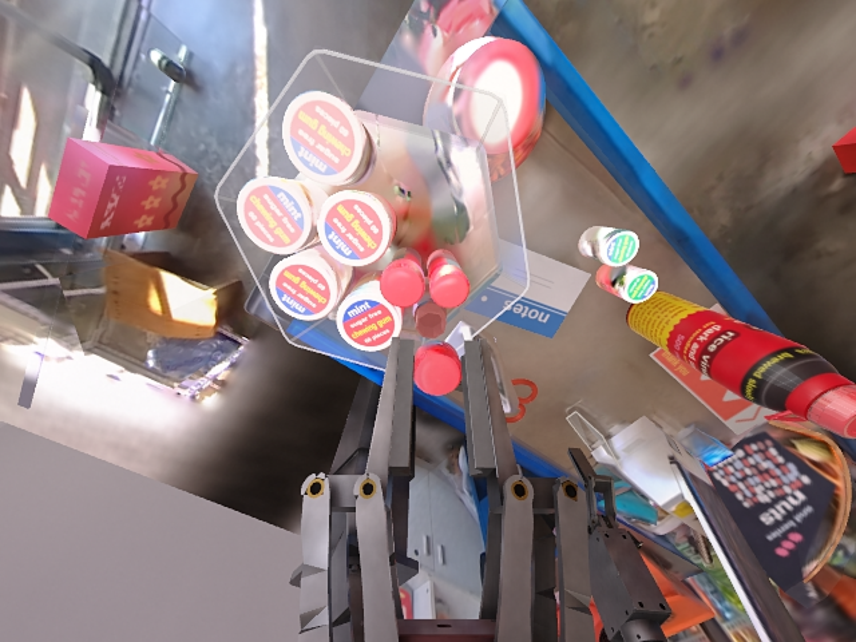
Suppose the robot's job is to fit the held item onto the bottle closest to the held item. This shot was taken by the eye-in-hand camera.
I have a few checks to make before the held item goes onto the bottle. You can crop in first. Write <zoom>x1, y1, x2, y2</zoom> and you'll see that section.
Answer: <zoom>360, 250, 500, 390</zoom>
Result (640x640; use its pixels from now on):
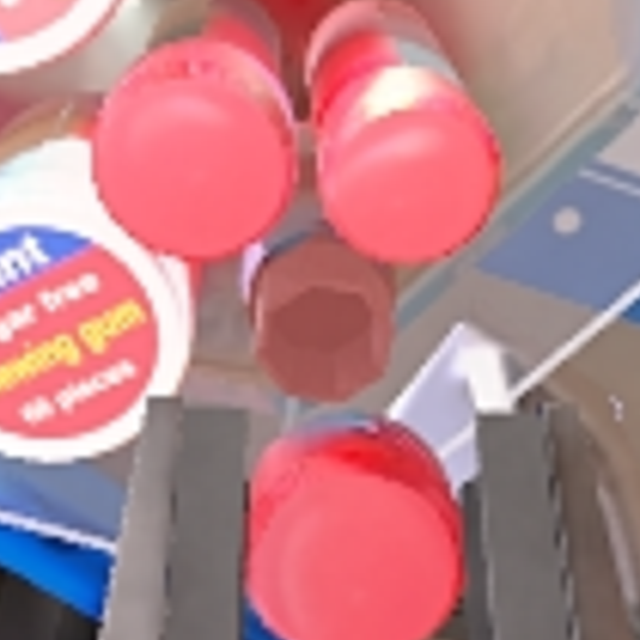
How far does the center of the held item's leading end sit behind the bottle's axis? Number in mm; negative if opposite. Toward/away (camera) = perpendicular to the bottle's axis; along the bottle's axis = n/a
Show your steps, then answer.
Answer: Leading end at [349, 508], bottle at [324, 342]
Gap along the axis ≈ 38.8 mm
Pushed straight on, it lands at [336, 382]
Its miss has a component of 40.3 px away from the viewer
Scale that way ≈ 5.39 px/mm
Offset = 40.3 / 5.39 = 7.5 mm
So: 7.5
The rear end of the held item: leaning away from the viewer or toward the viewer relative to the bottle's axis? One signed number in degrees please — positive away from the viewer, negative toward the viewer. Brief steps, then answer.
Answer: Leading end at [349, 508]
20 mm back along its center line: [355, 570]
If it were straight, that would be at [358, 596]
The difference has a component of 24.1 px toward the viewer
At about 6.63 px/mm, that's 24.1 / 6.63 = 3.6 mm
Its rear end leans asin(3.6 / 20) = 10° that way, so its leading end points away from the viewer
So: -10
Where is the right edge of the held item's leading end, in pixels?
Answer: [452, 498]
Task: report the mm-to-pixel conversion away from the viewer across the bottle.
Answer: 5.5
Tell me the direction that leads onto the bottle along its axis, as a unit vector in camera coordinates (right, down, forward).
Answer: [-0.03, -0.41, 0.91]
